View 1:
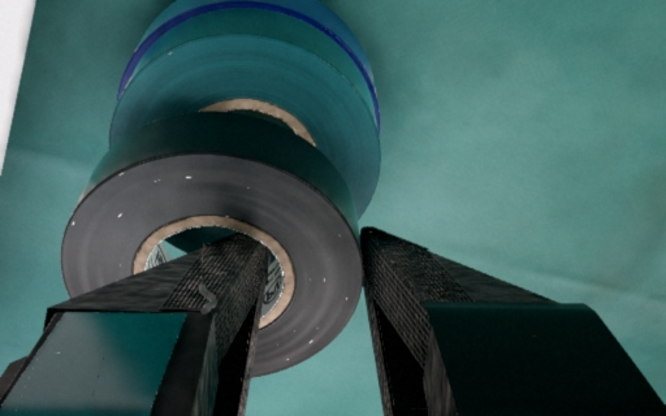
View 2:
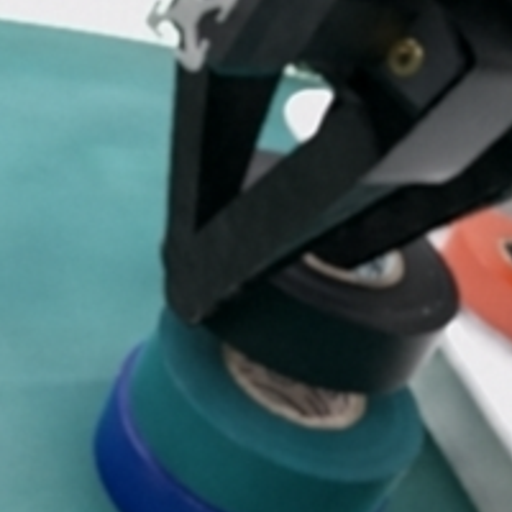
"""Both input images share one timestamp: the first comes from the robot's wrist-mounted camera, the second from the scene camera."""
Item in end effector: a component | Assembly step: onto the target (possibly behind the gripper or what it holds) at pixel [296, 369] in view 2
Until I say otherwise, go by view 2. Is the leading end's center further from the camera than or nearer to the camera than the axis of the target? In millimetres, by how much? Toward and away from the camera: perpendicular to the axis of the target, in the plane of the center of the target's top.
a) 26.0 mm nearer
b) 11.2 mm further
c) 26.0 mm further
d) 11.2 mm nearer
b

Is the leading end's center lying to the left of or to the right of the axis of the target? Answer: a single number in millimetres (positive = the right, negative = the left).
-9.7

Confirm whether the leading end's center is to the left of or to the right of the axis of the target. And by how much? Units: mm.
Left, 9.7 mm
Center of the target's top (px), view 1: (246, 165)
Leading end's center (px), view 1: (222, 232)
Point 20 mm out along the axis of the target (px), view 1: (239, 209)
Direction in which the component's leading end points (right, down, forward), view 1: [-0.04, -0.57, 0.82]
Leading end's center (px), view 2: (295, 294)
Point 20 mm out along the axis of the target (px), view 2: (336, 305)
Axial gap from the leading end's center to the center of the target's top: 11.2 mm
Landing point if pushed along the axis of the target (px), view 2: (274, 328)
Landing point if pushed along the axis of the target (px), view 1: (227, 207)
